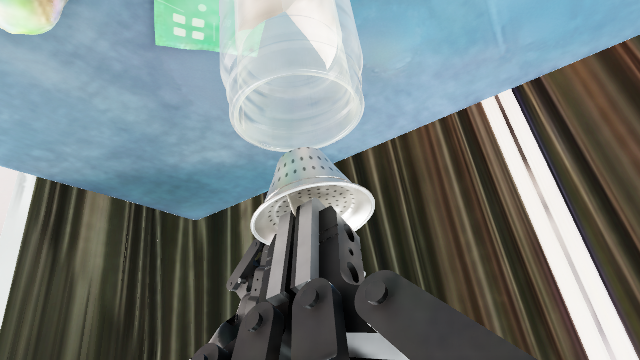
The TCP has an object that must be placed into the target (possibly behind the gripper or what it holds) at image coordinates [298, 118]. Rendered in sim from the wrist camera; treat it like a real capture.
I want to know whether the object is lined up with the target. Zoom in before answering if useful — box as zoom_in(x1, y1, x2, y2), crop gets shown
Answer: zoom_in(180, 40, 370, 230)
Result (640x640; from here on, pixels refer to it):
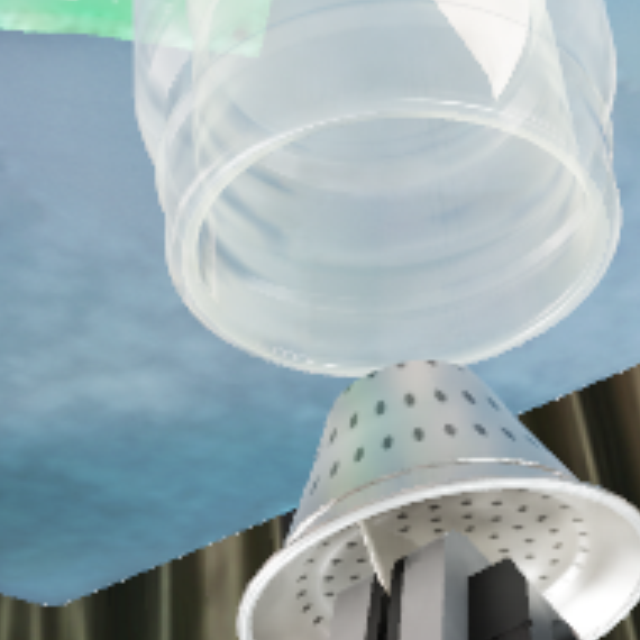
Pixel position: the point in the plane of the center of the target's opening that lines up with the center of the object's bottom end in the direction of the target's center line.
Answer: (396, 298)
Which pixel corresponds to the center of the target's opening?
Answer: (398, 262)
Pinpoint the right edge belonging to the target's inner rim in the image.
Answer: (596, 241)
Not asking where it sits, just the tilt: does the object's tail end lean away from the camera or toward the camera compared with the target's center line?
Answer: Toward
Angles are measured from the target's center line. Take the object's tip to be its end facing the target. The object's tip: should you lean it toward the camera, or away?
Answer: toward
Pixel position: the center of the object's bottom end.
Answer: (409, 414)
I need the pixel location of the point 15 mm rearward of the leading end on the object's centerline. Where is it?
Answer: (432, 515)
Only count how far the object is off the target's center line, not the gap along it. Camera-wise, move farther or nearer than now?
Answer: Nearer
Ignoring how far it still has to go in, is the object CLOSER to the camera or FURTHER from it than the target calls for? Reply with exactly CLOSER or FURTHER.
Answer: FURTHER
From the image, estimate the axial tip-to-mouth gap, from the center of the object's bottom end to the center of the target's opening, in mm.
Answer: 17.2 mm
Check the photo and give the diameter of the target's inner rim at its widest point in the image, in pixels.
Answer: 403 px
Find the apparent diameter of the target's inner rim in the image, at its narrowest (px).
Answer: 245 px
